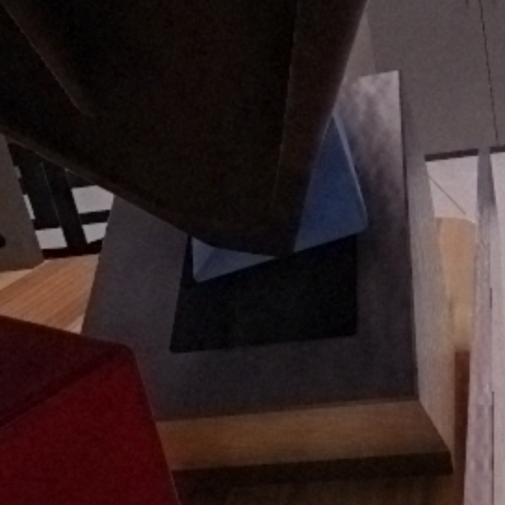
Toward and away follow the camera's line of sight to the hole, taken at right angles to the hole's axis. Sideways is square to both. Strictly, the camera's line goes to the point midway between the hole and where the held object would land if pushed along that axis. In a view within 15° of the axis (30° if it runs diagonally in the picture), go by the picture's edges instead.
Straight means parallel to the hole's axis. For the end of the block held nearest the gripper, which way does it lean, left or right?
right

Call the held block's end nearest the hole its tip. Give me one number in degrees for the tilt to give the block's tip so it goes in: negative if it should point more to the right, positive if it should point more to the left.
-2°

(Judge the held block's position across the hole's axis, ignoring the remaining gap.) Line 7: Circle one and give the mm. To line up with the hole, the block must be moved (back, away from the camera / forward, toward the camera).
Forward, toward the camera, 8.8 mm

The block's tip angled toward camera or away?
toward

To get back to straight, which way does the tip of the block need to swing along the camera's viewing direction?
Away from the camera

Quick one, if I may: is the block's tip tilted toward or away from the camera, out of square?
Toward

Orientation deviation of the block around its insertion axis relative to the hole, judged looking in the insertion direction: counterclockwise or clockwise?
counterclockwise

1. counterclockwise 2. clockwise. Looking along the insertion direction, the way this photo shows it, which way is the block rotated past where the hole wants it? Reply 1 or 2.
1

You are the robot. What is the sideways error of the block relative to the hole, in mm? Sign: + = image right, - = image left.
+7.0 mm

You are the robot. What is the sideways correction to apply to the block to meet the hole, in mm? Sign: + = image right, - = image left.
-7.0 mm

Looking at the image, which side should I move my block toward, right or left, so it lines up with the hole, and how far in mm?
Left, 7.0 mm
